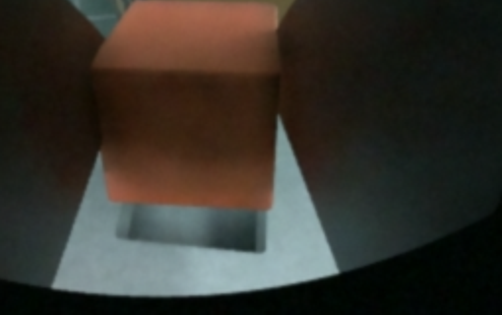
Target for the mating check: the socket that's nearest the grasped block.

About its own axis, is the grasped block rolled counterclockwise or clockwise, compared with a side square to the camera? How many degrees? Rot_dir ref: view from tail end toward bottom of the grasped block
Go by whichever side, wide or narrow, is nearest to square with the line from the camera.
9.1 degrees clockwise

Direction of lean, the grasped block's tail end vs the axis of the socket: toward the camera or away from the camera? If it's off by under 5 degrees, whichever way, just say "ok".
Away

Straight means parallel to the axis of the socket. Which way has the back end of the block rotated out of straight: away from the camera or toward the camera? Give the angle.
Away from the camera, 20.9°

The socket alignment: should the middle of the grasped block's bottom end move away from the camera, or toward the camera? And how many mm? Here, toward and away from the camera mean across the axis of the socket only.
0.2 mm away

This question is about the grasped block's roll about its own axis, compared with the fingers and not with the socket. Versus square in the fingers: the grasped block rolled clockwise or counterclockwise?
Clockwise
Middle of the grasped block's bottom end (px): [199, 153]
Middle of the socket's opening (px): [198, 175]
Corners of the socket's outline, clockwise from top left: [143, 111], [268, 124], [266, 254], [113, 238]
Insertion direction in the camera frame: [-0.08, 0.65, 0.76]
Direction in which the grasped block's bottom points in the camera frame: [0.00, 0.88, 0.48]
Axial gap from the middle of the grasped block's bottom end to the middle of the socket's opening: 12.6 mm
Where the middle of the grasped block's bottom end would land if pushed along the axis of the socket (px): [197, 176]
